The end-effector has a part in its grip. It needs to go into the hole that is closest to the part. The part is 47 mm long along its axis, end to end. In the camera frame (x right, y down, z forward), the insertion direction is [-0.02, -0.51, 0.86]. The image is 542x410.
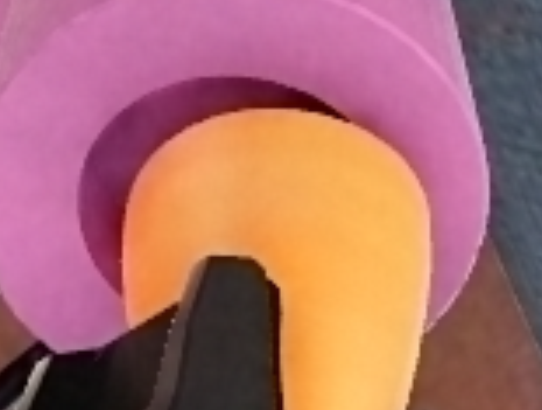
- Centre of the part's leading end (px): (274, 227)
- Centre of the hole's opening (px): (229, 211)
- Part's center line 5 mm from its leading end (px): (274, 256)
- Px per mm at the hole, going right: 8.3
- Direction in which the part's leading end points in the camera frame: [0.00, -0.58, 0.81]
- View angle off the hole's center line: 35 deg
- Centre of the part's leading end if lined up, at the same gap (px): (229, 228)
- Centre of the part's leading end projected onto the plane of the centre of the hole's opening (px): (274, 210)
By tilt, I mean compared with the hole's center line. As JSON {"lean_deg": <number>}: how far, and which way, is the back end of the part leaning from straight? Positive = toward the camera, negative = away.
{"lean_deg": -5}
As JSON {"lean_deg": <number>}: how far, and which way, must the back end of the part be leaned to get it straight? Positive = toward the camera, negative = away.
{"lean_deg": 5}
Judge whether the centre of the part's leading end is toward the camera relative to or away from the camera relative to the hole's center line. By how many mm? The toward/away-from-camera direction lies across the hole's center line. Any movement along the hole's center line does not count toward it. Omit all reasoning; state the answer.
Toward, 0.1 mm
